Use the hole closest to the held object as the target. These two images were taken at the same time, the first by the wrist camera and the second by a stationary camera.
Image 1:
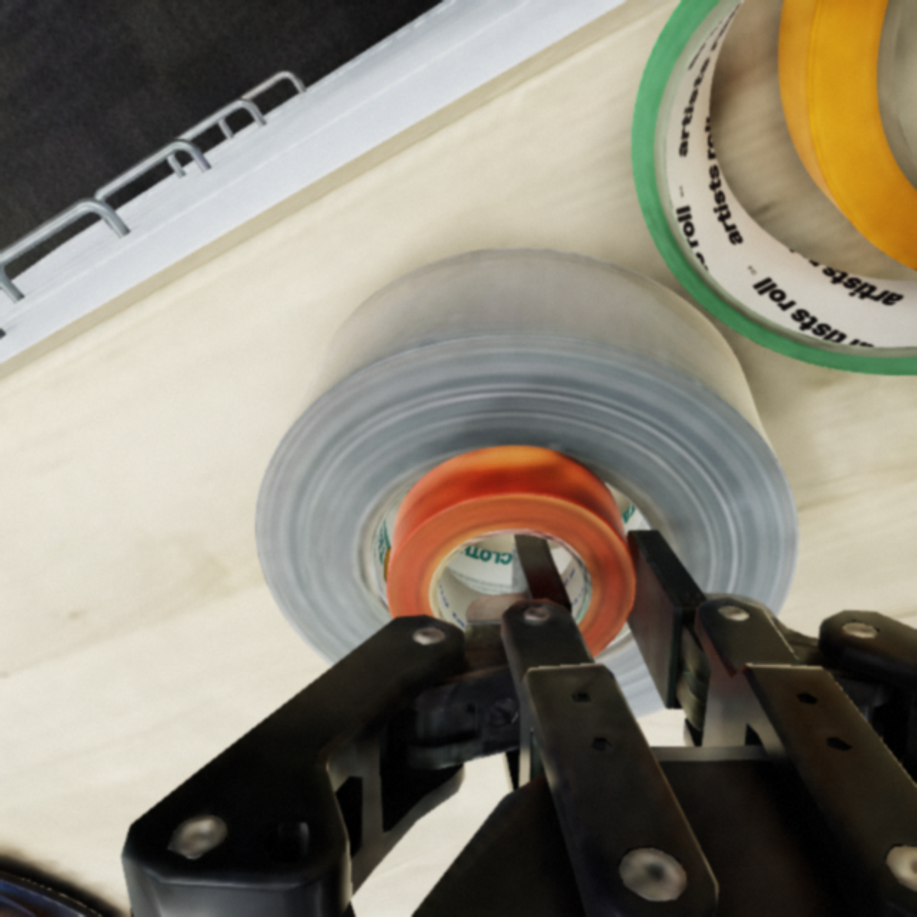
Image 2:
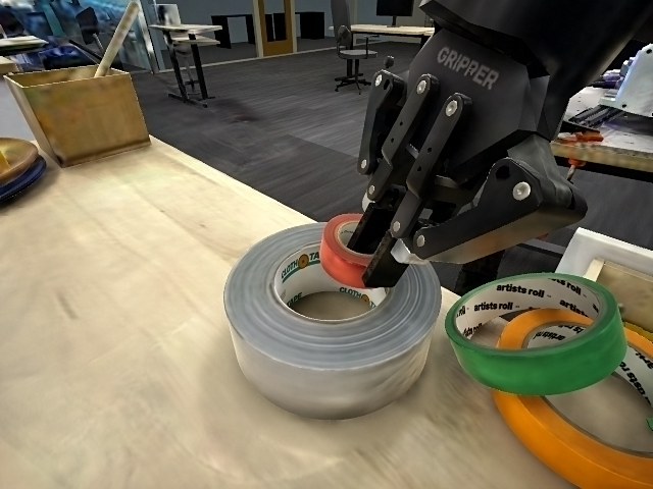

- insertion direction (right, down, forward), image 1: [0.10, -0.60, 0.80]
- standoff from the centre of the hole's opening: 9 mm
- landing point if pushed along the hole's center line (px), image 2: (358, 269)
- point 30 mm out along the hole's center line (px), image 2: (332, 240)
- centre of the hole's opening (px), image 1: (514, 573)
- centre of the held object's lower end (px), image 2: (359, 259)
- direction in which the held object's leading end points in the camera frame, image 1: [-0.01, -0.51, 0.86]
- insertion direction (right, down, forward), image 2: [0.01, 0.81, 0.59]
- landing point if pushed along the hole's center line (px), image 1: (509, 517)
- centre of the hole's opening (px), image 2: (332, 277)

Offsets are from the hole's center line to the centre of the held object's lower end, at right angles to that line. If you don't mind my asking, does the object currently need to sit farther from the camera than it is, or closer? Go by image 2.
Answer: closer

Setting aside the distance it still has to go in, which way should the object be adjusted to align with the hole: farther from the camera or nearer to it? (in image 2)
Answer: Nearer

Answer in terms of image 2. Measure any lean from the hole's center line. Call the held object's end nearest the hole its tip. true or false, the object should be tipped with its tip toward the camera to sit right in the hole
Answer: true

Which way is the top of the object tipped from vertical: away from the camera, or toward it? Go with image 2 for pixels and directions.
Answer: toward
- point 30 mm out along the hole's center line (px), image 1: (509, 667)
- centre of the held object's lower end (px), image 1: (507, 542)
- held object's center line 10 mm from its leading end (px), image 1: (510, 569)
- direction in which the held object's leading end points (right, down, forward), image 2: [-0.13, 0.76, 0.64]
